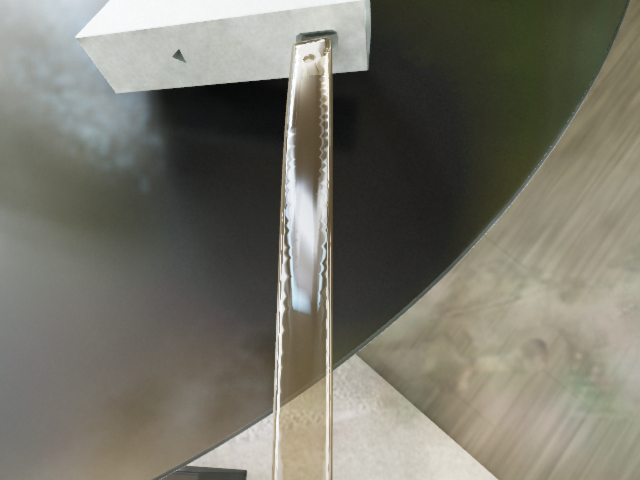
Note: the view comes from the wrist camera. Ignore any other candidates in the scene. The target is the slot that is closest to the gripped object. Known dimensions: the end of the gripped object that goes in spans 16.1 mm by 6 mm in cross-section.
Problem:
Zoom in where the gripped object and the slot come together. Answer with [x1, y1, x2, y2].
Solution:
[260, 10, 380, 130]
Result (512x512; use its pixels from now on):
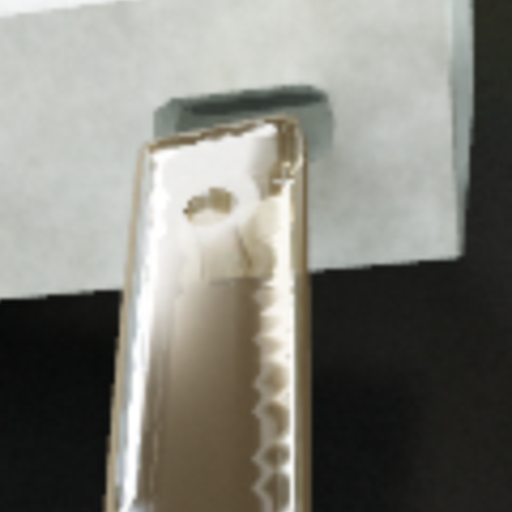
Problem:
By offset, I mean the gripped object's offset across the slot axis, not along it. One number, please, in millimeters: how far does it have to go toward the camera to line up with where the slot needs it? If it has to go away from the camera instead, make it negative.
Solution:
+1 mm
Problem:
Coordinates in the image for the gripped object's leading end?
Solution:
(222, 146)
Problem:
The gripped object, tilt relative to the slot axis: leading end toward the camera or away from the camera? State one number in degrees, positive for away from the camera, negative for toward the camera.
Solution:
-2
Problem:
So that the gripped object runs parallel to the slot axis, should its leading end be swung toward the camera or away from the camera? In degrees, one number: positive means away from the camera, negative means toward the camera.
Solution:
2
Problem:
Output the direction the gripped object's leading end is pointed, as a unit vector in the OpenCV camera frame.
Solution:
[0.01, -0.88, 0.47]
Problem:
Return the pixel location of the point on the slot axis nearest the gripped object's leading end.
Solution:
(241, 142)
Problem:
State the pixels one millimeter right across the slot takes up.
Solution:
10.9
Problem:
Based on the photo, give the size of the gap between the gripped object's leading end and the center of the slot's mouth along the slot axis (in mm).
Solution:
2 mm
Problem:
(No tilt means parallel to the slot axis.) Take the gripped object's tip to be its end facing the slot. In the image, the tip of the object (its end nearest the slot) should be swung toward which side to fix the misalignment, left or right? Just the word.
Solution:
right
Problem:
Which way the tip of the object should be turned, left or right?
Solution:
It should be turned to the right.
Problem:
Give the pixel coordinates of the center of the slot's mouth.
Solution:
(243, 131)
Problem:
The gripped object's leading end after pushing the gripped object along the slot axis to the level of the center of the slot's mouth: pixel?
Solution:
(224, 135)
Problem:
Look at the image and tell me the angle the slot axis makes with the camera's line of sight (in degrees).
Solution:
28°
